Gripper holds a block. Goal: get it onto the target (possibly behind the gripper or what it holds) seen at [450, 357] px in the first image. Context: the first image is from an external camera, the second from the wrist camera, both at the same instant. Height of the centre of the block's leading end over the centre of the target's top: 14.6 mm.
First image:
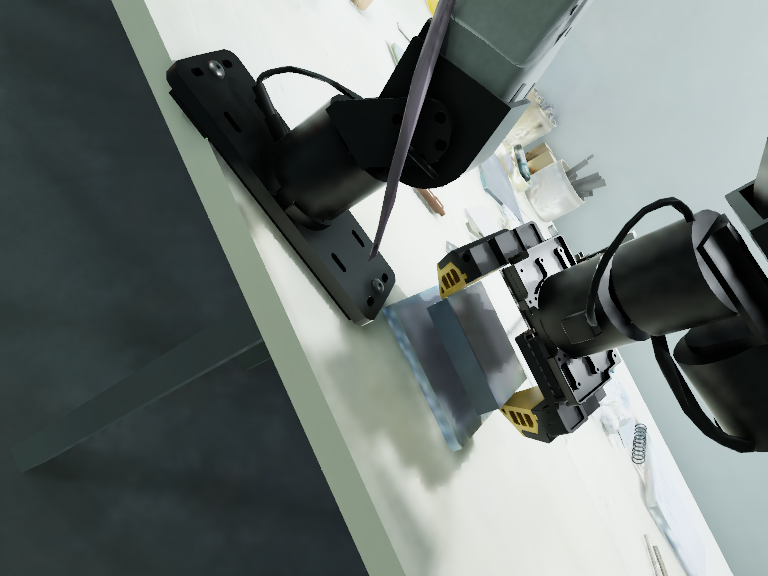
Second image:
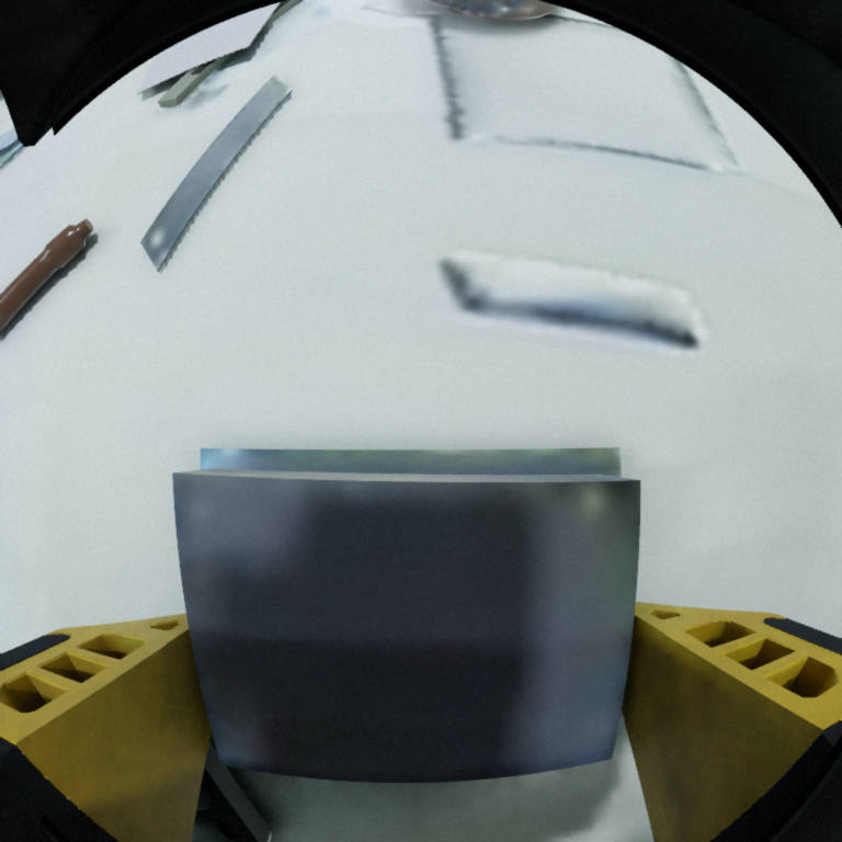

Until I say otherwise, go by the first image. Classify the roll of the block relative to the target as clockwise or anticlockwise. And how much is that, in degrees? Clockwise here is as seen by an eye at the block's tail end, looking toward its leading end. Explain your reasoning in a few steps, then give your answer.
Across its leading end, its midline runs from [444, 297] to [494, 399]
Matched to the target, that would run from [444, 297] to [494, 399]
So it's rolled about 0°
Answer: 0°
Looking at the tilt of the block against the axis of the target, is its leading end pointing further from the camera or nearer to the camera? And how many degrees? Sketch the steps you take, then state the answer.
If it were straight, the block would be seen about 66° from end-on
It's seen about 62° from end-on
Its tail end leans 66 - 62 = 4° nearer to the camera, so its leading end points further from the camera
Answer: Further, 4°
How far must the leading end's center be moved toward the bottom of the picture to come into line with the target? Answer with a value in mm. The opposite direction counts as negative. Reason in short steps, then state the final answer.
Leading end at [469, 348], target at [450, 357]
Gap along the axis ≈ 14.6 mm
Pushed straight on, it lands at [454, 354]
Its miss has a component of 1.2 px toward the top of the picture
Scale that way ≈ 1.24 px/mm
Offset = 1.2 / 1.24 = 1.0 mm
Answer: 1.0
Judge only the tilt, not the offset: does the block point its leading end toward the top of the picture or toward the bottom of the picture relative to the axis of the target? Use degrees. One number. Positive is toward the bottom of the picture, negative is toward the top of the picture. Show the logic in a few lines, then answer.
Leading end at [469, 348]
10 mm back along its center line: [479, 344]
If it were straight, that would be at [479, 343]
The difference has a component of 0.2 px toward the bottom of the picture
At about 1.26 px/mm, that's 0.2 / 1.26 = 0.2 mm
Its tail end leans asin(0.2 / 10) = 1° that way, so its leading end points toward the top of the picture
Answer: -1
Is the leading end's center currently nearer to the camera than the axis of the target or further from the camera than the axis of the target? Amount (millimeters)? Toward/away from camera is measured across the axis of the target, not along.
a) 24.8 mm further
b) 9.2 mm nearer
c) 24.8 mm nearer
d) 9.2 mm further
d
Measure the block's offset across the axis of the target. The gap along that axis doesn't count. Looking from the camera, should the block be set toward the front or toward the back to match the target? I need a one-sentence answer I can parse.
It should be set toward the front.
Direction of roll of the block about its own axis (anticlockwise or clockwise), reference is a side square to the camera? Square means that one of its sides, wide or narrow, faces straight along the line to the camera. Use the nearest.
Anticlockwise
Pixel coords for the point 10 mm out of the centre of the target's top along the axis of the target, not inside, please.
[460, 353]
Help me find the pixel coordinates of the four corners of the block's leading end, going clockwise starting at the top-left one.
[425, 306], [462, 289], [508, 385], [477, 415]
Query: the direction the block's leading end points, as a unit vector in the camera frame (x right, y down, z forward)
[-0.74, 0.39, 0.55]
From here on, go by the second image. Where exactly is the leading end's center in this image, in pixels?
[410, 617]
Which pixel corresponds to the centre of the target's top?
[412, 632]
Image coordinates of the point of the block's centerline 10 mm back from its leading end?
[410, 635]
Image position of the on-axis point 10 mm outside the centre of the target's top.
[411, 645]
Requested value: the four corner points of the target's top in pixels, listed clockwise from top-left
[200, 447], [621, 442], [603, 753], [228, 757]
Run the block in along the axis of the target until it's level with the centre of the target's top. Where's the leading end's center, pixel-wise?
[411, 600]
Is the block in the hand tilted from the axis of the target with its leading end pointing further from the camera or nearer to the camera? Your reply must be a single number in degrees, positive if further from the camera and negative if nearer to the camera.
-4
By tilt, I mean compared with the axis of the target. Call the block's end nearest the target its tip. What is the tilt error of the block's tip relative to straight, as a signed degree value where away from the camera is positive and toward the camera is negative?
-4°
